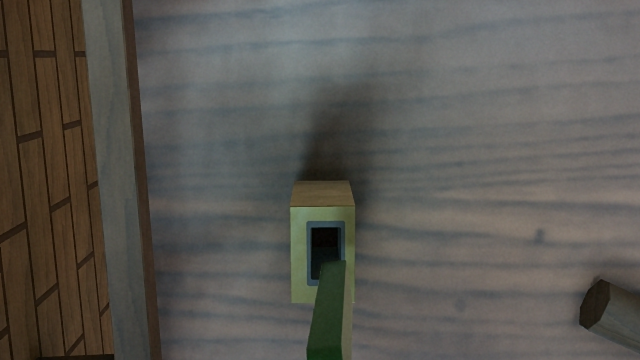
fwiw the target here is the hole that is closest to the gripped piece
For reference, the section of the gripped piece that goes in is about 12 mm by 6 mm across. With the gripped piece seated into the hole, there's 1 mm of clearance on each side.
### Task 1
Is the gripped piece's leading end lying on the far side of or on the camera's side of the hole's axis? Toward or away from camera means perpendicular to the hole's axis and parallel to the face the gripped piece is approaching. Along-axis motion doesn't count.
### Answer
Far side
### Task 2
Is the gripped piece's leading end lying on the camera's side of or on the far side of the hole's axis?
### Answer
Far side
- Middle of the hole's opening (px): [325, 253]
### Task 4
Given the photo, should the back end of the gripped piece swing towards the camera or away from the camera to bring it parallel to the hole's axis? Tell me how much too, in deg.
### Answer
1.4° away
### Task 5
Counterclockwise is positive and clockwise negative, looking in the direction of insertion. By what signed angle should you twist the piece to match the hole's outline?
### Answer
-7.3°
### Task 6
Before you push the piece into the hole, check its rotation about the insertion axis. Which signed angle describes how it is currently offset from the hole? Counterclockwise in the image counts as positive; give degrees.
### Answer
+7.3°
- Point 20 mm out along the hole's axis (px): [326, 275]
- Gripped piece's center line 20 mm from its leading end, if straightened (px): [339, 309]
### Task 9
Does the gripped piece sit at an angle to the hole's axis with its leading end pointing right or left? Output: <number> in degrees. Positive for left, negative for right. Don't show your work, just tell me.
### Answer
-2.9
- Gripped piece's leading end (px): [337, 282]
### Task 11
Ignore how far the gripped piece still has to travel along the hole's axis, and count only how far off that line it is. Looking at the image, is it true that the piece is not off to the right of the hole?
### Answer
No
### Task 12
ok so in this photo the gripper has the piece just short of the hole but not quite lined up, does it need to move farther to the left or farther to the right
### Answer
farther to the left
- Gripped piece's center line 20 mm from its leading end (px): [335, 307]
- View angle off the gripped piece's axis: 15.8°
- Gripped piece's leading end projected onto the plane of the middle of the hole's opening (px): [336, 267]
